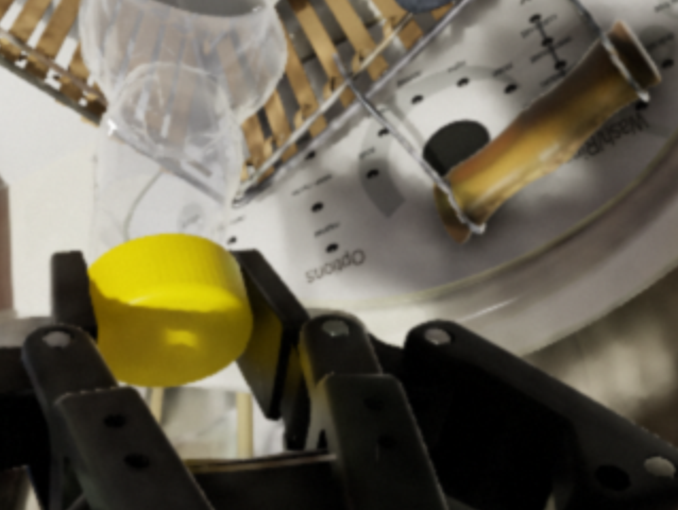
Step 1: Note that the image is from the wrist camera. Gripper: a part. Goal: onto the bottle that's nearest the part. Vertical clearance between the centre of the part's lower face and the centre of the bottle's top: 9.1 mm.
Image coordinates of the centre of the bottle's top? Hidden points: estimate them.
(150, 258)

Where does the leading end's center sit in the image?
(160, 287)

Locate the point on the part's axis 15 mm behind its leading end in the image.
(170, 344)

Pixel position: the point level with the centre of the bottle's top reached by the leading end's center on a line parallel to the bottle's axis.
(163, 257)

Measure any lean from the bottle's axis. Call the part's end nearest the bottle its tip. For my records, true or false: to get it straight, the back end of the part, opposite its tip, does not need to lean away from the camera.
True
